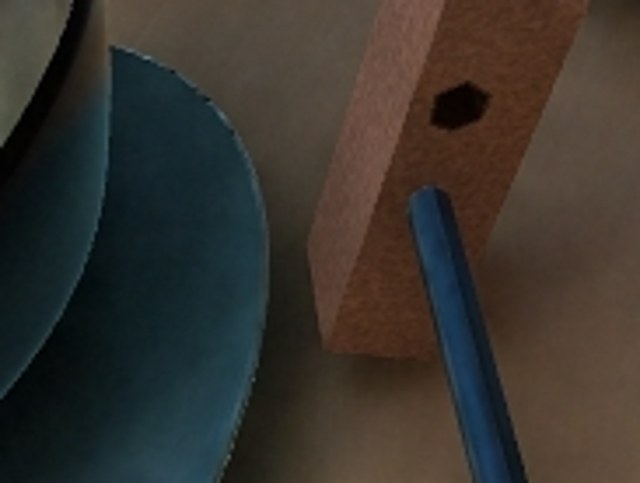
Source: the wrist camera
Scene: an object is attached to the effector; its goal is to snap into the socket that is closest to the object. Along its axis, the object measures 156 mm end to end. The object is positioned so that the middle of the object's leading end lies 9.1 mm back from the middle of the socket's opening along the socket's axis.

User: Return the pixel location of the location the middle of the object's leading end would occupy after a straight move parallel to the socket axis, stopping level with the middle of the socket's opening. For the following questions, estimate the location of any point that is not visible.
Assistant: [417, 164]
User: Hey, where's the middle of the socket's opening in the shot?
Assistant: [459, 106]
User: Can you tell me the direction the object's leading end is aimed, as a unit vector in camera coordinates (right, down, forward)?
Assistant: [-0.19, -0.82, 0.55]
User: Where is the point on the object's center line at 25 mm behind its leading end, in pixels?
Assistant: [457, 318]
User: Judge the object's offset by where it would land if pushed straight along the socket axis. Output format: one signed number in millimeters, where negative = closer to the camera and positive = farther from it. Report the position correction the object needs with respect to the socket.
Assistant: -9.0
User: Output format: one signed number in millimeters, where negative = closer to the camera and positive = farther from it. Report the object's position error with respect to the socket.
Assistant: 9.0
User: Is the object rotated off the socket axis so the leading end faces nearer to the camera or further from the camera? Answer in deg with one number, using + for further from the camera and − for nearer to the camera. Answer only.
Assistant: -7.2
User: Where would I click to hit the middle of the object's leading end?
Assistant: [426, 199]
